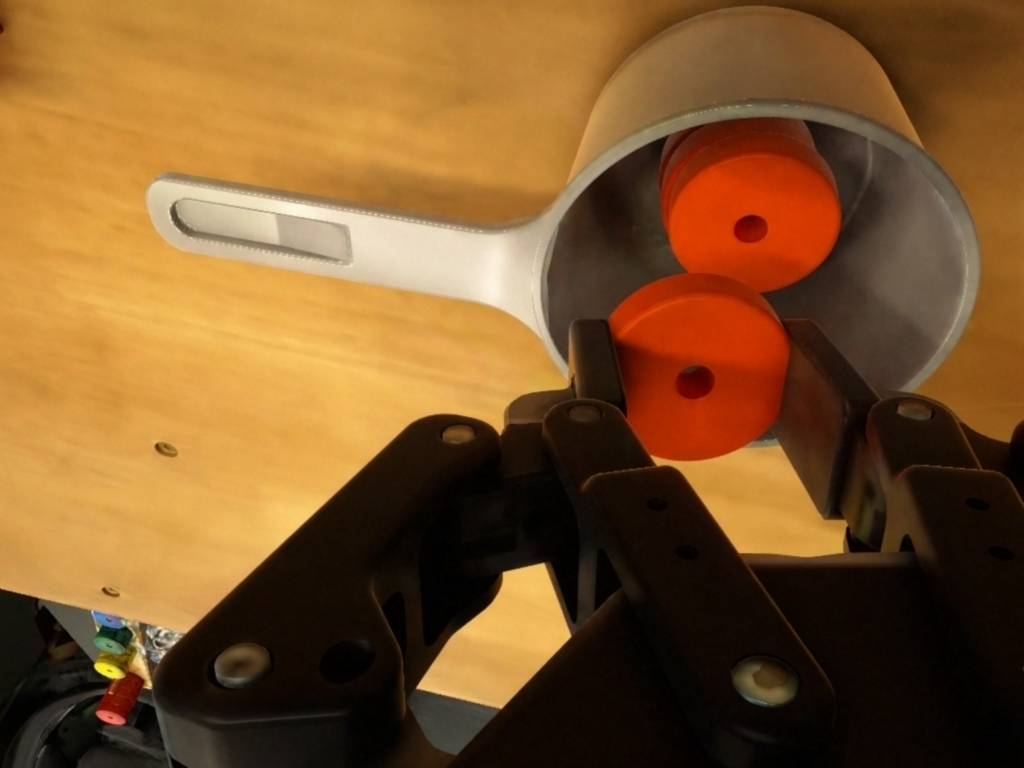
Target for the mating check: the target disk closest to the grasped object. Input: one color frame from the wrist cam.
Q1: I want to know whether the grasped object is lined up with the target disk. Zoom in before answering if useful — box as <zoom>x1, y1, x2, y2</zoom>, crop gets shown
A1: <zoom>420, 50, 910, 540</zoom>
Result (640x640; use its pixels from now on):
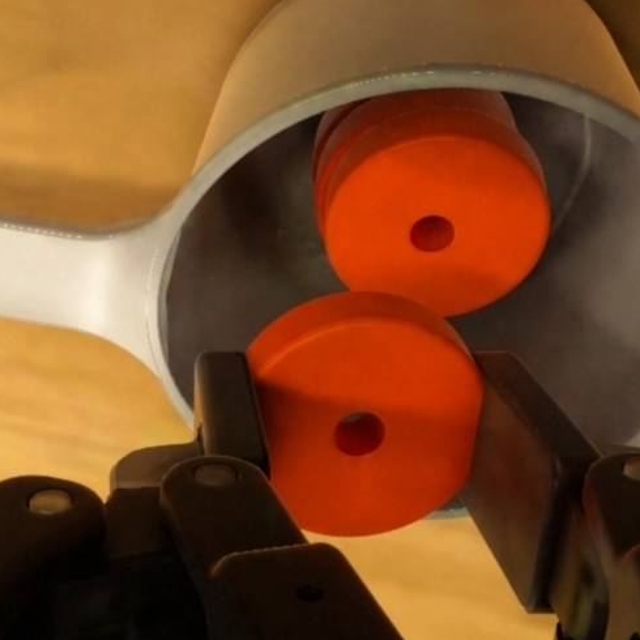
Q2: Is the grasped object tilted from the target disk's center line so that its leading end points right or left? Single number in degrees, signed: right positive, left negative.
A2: -11
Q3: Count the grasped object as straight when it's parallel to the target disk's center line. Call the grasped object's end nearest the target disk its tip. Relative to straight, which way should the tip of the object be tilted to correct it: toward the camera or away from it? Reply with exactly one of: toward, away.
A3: toward
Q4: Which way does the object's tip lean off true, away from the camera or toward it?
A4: Away
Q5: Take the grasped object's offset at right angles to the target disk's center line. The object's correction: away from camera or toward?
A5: Toward the camera.
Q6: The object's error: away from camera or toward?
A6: Away from the camera.
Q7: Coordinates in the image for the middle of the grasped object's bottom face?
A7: [349, 401]
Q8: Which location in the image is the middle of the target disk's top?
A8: [434, 233]
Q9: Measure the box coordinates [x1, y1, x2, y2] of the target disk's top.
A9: [324, 135, 551, 319]
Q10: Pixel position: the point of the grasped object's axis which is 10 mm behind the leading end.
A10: [361, 436]
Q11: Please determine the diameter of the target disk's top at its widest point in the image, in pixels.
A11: 228 px
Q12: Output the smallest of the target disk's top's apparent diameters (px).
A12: 181 px
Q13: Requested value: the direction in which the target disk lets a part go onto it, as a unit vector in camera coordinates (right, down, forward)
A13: [0.16, -0.69, 0.70]
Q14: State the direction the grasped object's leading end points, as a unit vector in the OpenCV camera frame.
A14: [0.00, -0.52, 0.85]
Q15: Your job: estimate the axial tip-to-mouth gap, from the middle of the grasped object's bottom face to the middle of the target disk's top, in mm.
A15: 38.1 mm
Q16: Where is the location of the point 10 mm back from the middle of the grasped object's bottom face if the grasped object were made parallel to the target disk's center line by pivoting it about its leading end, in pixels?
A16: [348, 448]
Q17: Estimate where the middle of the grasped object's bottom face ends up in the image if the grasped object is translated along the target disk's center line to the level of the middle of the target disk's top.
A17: [353, 254]
